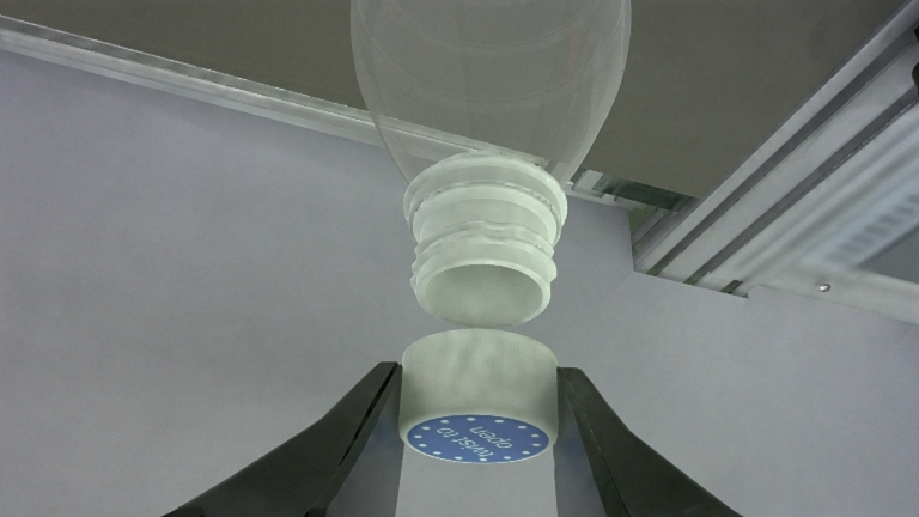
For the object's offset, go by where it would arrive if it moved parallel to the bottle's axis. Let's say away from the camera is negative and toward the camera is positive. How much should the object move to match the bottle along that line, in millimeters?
+15 mm

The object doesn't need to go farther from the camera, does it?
No, it doesn't.
